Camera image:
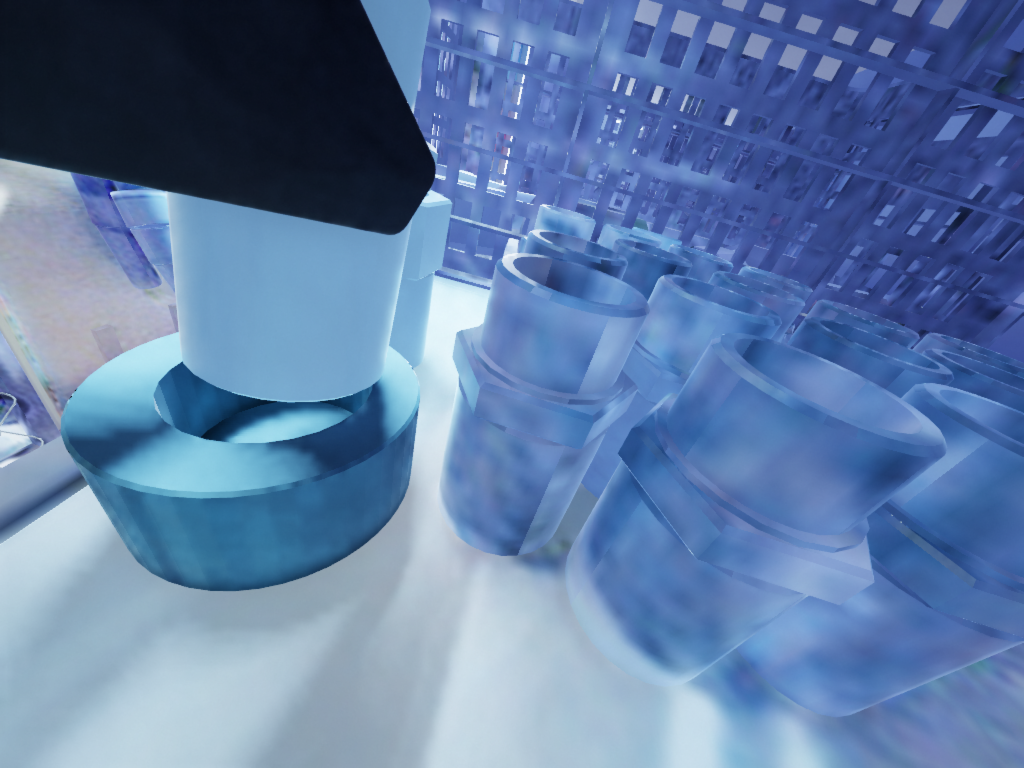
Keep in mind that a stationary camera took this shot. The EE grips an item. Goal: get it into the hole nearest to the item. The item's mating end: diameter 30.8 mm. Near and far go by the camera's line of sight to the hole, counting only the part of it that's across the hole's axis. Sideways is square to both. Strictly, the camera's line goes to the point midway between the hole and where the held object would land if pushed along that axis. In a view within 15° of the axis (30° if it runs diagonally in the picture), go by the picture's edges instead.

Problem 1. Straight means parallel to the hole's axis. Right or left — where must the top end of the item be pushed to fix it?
It must be pushed to the left.
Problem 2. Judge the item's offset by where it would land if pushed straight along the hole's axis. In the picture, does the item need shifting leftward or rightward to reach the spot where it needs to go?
It needs shifting leftward.
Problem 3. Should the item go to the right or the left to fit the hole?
It should go to the left.
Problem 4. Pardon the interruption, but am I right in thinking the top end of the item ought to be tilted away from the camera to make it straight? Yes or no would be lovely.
No
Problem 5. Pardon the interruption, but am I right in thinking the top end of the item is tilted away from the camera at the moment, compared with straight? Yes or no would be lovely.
Yes
